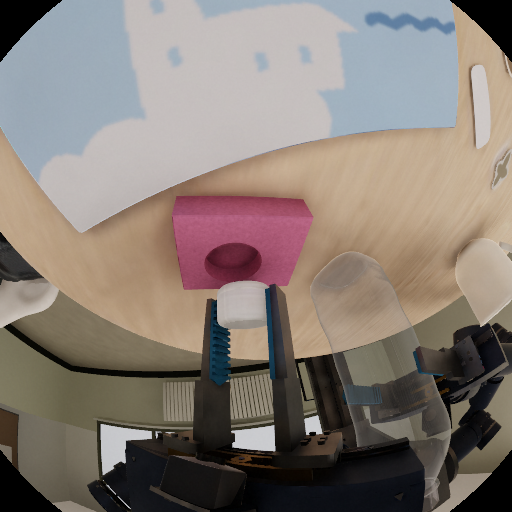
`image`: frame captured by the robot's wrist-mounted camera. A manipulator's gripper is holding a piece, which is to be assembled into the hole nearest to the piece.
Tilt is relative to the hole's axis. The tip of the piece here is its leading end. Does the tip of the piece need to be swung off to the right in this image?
No.
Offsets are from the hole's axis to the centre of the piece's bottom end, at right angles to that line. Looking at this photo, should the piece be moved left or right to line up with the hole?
It should be moved left.
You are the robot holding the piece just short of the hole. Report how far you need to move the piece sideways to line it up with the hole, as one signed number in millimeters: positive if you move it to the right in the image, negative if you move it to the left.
-4.4 mm
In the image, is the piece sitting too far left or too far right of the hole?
Right
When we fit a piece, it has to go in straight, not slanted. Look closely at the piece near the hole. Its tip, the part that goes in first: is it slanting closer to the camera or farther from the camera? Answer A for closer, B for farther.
A
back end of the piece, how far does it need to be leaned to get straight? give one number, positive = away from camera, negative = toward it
-15°
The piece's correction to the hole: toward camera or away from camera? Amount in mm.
Toward camera, 10.5 mm.
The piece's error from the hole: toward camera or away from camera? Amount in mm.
Away from camera, 10.5 mm.
